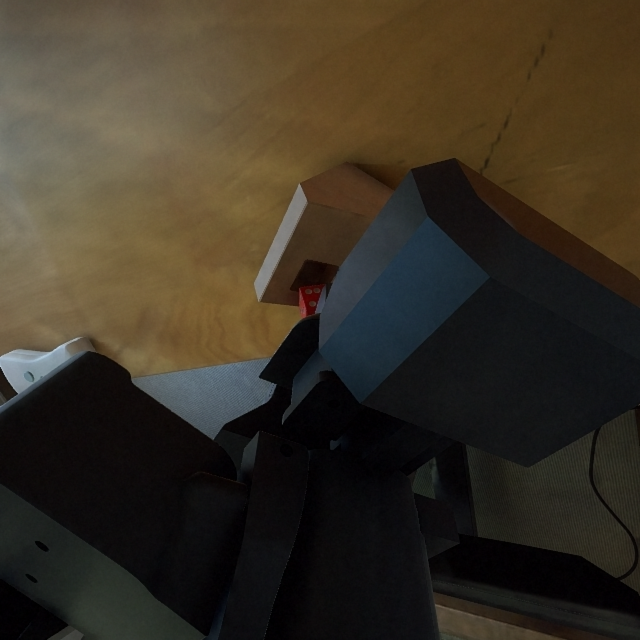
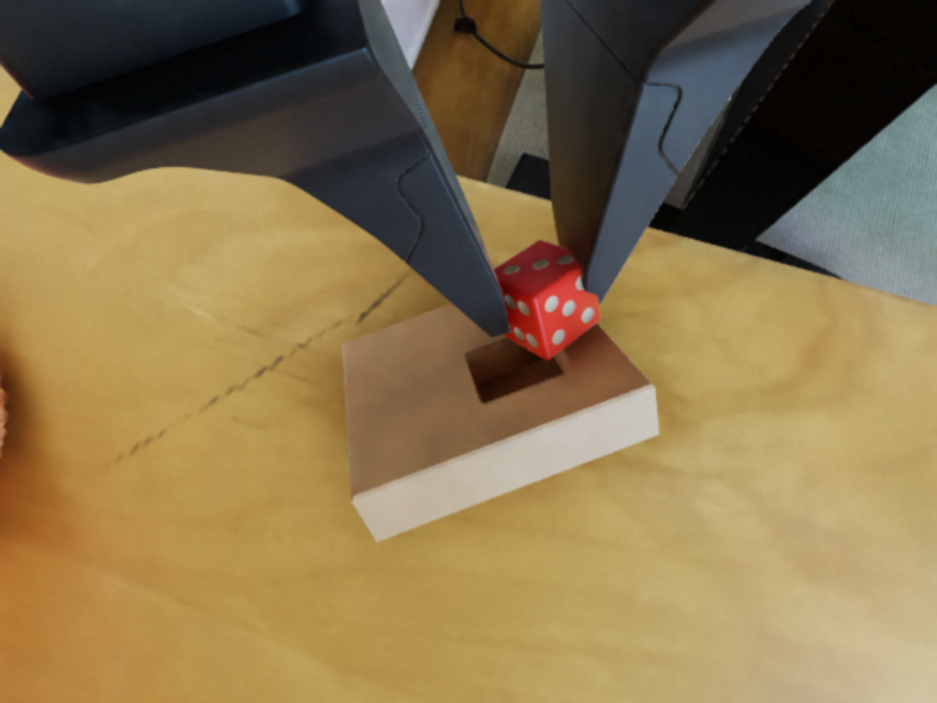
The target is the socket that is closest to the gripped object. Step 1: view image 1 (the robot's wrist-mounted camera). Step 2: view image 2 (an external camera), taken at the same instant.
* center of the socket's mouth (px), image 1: (314, 278)
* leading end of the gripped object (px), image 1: (314, 296)
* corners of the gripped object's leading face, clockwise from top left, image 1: (298, 286), (331, 281), (329, 305), (299, 310)
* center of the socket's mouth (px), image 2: (516, 360)
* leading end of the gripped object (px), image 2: (550, 327)
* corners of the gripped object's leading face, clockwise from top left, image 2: (498, 336), (552, 297), (604, 319), (548, 362)
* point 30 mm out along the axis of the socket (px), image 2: (477, 219)
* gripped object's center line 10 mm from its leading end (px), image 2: (541, 286)
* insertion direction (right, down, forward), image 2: [0.26, 0.79, 0.56]
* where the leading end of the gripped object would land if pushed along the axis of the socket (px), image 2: (551, 335)
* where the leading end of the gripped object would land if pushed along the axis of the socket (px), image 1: (313, 293)
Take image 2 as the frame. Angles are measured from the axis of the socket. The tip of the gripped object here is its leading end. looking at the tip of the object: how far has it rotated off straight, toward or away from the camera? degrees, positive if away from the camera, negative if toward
+2°
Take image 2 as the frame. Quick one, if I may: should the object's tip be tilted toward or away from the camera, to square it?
Toward
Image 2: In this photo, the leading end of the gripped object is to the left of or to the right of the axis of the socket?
right
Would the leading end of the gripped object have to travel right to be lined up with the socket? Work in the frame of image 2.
no
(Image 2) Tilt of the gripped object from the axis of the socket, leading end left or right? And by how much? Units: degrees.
0 degrees
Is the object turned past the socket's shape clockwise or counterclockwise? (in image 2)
counterclockwise
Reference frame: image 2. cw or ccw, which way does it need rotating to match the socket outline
cw
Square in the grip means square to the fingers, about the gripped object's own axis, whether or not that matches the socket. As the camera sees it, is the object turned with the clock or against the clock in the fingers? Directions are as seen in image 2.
against
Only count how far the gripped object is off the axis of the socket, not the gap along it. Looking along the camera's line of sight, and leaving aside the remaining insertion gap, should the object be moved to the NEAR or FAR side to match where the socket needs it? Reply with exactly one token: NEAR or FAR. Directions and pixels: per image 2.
NEAR
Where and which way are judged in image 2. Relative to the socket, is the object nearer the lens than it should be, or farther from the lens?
Farther
